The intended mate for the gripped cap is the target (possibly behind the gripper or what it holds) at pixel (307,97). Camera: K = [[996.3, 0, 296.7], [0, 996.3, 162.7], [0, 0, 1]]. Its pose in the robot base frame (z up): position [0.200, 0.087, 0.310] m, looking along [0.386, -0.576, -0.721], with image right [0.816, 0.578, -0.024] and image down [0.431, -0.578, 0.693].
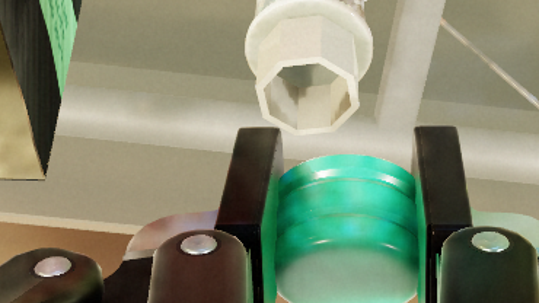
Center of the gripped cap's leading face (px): (346, 197)
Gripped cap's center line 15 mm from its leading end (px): (347, 274)
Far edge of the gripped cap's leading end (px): (345, 238)
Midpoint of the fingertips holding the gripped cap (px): (347, 183)
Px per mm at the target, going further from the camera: 4.0
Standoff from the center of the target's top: 30 mm
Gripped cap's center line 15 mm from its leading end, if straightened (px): (347, 265)
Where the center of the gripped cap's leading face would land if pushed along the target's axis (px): (345, 84)
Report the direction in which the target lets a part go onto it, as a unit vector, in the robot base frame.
[0.00, 0.00, -1.00]
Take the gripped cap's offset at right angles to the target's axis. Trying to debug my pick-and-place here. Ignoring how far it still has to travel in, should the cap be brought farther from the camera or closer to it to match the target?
Farther
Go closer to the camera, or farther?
Farther.
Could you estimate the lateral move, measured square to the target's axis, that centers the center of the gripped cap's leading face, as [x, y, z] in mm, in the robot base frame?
[-3.9, -6.9, 0.0]
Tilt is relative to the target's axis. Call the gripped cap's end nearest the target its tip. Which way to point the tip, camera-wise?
Away from the camera.
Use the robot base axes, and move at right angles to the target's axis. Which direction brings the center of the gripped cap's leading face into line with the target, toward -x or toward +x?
-x
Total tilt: 9.6°
